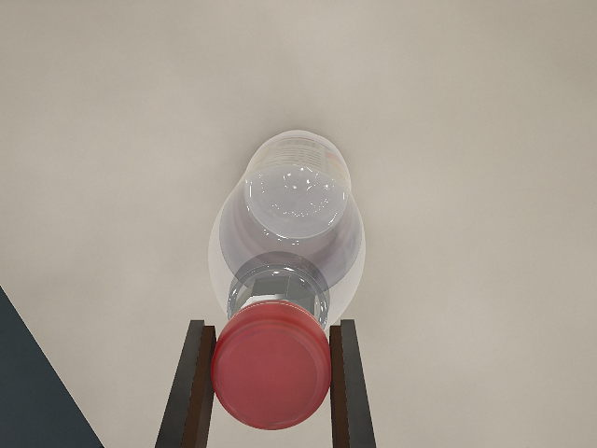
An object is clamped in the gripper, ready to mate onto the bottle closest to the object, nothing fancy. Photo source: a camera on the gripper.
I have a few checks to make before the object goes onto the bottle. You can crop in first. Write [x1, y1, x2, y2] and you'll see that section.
[180, 250, 360, 430]
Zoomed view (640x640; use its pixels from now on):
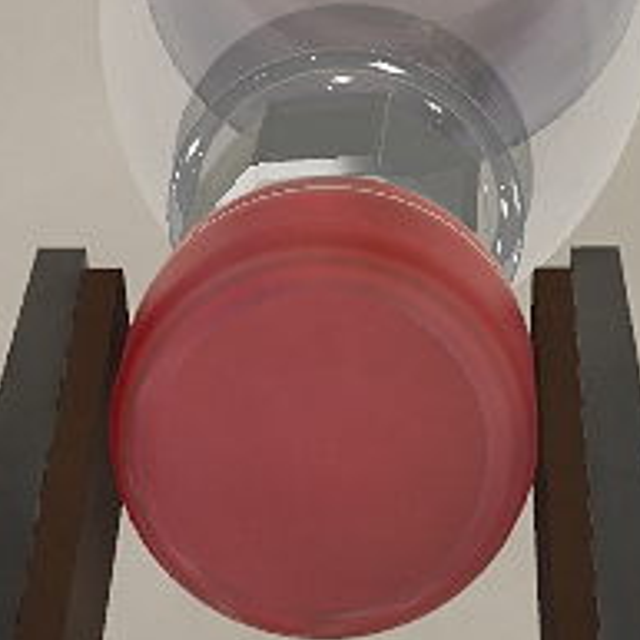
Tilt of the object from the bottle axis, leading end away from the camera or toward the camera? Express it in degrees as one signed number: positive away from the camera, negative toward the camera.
9
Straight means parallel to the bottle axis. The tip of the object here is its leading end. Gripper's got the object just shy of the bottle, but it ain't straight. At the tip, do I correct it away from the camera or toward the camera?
Toward
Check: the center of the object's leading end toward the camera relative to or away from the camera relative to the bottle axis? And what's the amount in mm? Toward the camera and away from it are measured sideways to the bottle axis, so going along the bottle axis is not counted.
3.3 mm away
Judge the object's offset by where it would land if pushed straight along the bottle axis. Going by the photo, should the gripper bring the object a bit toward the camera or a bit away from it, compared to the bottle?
A bit toward the camera, 3.3 mm.
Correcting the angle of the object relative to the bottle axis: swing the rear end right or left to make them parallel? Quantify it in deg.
1 deg left
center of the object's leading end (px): (332, 364)
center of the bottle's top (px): (332, 301)
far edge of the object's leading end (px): (302, 549)
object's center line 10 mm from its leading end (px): (326, 410)
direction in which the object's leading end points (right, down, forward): [0.00, -0.14, 0.99]
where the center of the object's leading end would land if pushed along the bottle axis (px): (336, 337)
